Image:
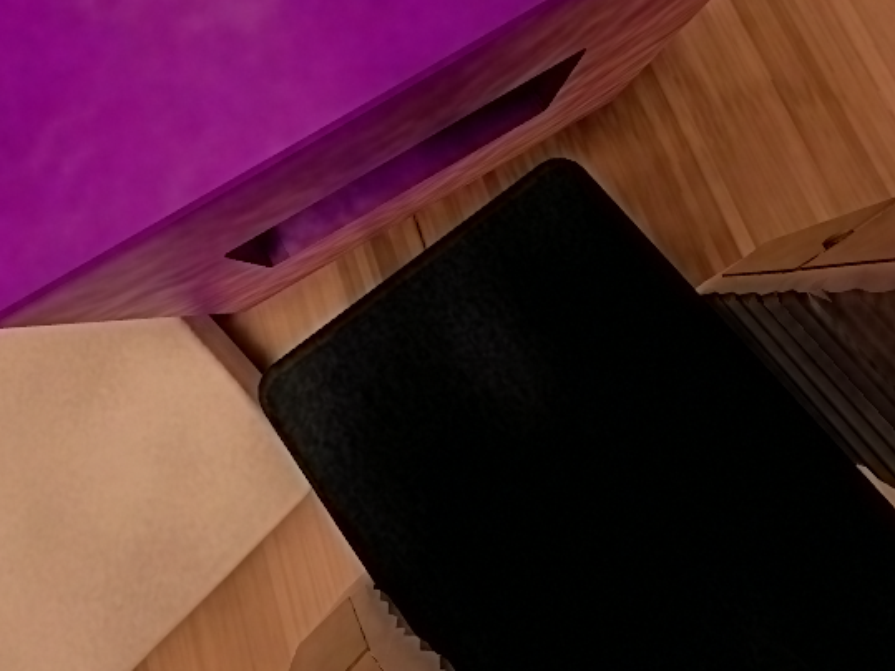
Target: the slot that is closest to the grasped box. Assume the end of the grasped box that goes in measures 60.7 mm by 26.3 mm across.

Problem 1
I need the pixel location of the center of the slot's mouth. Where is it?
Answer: (408, 172)

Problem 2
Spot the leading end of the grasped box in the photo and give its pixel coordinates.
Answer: (406, 269)

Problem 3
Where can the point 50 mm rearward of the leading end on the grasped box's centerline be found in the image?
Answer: (610, 533)

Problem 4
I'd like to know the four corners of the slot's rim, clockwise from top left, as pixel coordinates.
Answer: (220, 256), (589, 45), (545, 111), (271, 267)

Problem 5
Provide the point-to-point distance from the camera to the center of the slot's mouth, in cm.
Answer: 9.1 cm

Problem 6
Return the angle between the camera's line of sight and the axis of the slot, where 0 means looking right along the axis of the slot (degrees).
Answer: 78°

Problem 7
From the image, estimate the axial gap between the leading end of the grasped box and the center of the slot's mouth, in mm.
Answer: 14 mm

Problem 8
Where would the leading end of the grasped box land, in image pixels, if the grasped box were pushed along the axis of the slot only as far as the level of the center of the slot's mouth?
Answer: (367, 201)

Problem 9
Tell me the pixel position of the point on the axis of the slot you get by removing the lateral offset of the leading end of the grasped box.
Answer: (450, 241)

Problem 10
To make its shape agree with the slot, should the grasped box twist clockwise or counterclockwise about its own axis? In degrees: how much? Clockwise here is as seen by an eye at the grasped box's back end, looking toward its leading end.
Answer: Counterclockwise, 6°

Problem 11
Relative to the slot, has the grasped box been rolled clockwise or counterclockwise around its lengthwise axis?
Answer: Clockwise

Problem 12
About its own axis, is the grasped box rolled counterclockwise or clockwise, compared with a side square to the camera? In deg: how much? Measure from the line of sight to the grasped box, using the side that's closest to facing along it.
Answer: Clockwise, 7°

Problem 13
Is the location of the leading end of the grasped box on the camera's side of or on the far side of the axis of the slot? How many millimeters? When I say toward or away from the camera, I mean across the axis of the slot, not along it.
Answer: Far side, 4 mm

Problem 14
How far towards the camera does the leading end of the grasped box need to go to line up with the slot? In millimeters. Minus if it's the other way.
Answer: 4
